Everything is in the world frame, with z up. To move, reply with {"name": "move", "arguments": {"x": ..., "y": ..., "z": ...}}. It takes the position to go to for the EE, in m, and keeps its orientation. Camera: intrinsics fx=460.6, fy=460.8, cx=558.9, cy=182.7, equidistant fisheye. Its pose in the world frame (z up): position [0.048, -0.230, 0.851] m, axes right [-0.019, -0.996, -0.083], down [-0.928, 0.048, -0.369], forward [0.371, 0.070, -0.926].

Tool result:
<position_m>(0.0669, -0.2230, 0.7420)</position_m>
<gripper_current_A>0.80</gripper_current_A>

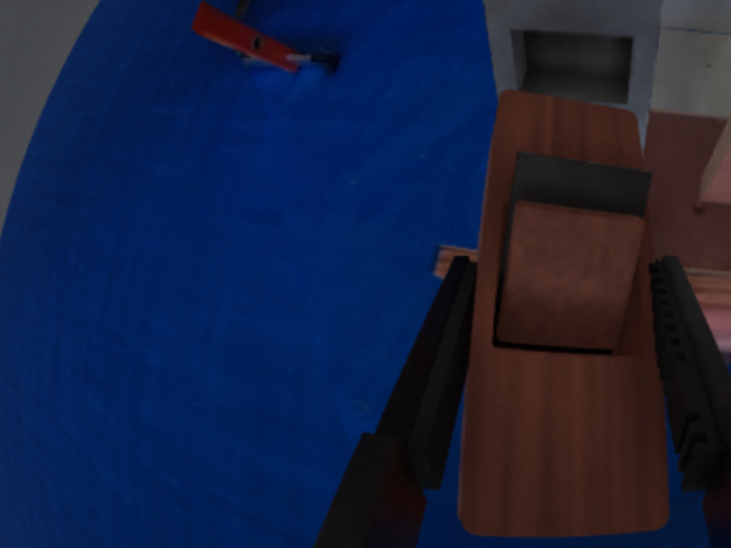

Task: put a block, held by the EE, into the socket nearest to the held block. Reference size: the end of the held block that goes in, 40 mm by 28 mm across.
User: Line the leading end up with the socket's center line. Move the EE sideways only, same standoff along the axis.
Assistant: {"name": "move", "arguments": {"x": 0.0679, "y": -0.2229, "z": 0.7450}}
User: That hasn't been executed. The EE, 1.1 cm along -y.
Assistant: {"name": "move", "arguments": {"x": 0.0669, "y": -0.2340, "z": 0.7420}}
